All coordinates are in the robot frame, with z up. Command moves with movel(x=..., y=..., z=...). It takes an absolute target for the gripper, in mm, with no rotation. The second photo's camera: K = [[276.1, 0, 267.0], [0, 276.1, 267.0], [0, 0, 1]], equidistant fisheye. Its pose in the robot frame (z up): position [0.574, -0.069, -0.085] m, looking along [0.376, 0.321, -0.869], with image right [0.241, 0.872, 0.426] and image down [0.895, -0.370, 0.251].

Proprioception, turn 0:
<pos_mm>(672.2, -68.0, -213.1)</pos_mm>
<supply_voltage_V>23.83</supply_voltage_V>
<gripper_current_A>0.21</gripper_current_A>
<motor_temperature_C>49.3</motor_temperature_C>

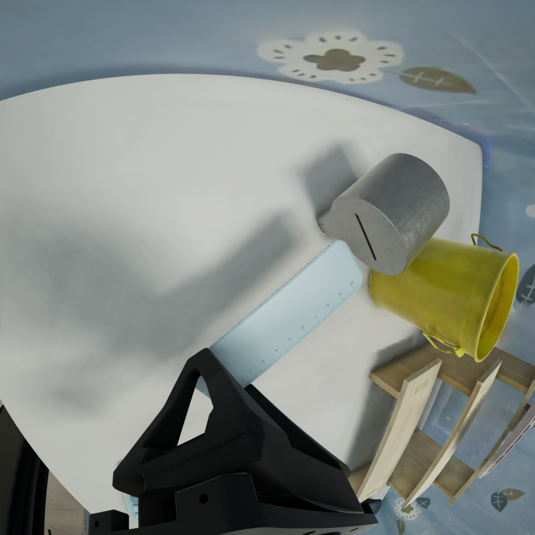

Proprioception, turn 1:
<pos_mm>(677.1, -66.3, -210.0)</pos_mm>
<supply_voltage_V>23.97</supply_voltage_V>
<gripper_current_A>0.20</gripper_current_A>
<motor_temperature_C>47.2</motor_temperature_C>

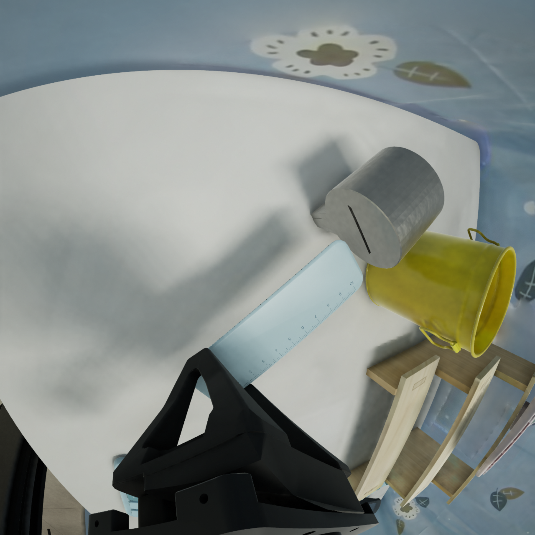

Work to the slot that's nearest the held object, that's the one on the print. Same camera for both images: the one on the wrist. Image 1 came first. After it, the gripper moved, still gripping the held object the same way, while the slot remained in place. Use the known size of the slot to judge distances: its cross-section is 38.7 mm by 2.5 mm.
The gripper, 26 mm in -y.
movel(x=677.1, y=-92.3, z=-210.0)
